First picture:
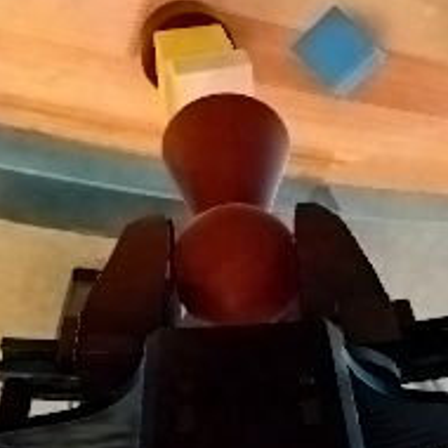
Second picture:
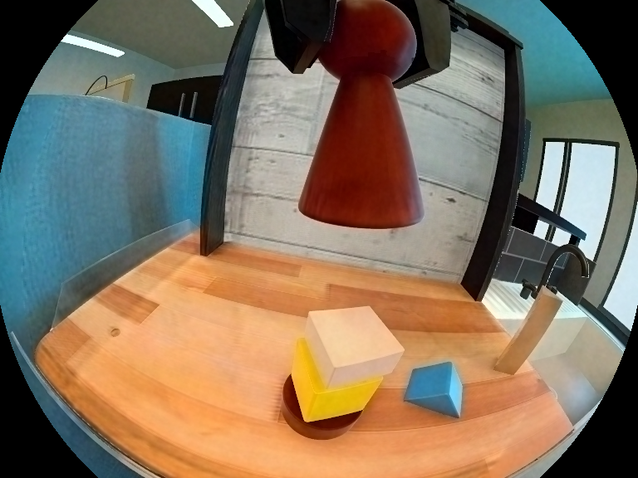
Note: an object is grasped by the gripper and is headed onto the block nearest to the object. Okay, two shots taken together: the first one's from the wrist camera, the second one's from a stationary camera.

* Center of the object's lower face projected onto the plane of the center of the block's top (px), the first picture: x=201, y=84
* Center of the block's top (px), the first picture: x=216, y=103
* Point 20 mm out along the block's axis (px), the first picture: x=228, y=131
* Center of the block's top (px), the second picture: x=355, y=331

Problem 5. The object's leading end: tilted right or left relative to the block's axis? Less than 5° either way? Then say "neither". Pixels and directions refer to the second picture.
Right
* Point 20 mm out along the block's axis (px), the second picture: x=371, y=286

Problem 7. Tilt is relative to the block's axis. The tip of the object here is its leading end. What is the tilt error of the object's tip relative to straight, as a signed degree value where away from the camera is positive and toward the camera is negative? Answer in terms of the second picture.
+4°

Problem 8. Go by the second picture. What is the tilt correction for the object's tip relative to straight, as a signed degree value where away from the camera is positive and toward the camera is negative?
-4°

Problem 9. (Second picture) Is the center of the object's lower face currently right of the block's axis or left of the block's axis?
Left

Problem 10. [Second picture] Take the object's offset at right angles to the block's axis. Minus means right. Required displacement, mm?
-9.2 mm
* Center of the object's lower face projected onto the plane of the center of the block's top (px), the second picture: x=334, y=317
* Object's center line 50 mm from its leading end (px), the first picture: x=233, y=253

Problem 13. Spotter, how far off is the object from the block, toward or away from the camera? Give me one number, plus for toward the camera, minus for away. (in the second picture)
-4.4 mm

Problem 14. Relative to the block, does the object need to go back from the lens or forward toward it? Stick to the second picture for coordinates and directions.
Forward toward the lens, 4.4 mm.
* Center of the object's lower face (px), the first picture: x=225, y=147
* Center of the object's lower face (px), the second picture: x=361, y=210
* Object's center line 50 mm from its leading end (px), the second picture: x=364, y=54

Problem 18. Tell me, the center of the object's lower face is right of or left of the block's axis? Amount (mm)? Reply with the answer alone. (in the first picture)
Left, 2.7 mm

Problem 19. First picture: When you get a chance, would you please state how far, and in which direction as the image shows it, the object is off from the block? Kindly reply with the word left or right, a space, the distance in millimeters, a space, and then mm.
left 2.7 mm

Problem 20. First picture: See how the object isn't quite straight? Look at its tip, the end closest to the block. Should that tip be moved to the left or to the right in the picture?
Left

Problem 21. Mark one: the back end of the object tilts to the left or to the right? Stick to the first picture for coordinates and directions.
left
